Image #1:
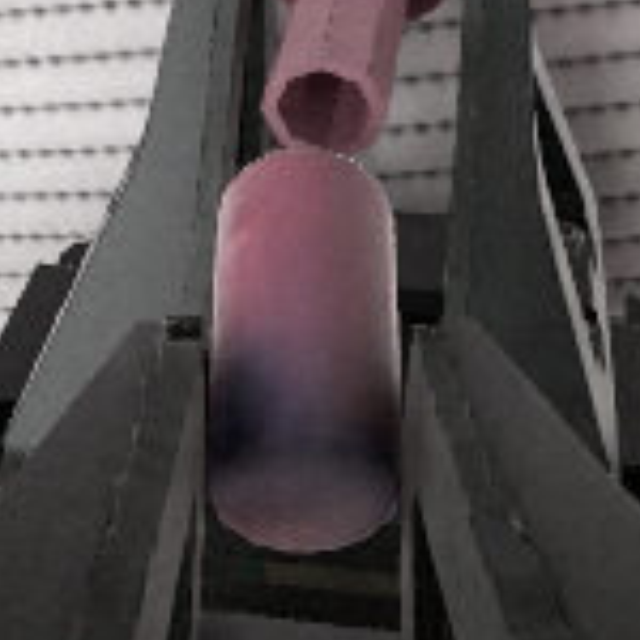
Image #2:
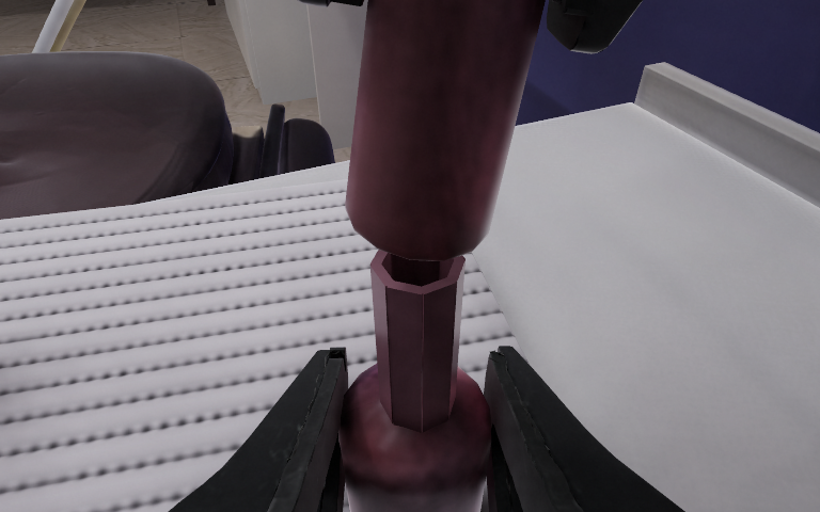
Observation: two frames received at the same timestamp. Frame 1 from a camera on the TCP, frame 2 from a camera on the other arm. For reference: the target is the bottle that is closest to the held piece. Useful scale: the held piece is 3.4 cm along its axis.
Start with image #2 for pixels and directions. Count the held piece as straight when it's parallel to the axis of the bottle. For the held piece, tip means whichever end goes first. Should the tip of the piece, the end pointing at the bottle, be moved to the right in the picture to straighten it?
Yes
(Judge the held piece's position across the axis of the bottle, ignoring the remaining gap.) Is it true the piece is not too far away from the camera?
Yes
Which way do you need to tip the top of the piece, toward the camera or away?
toward
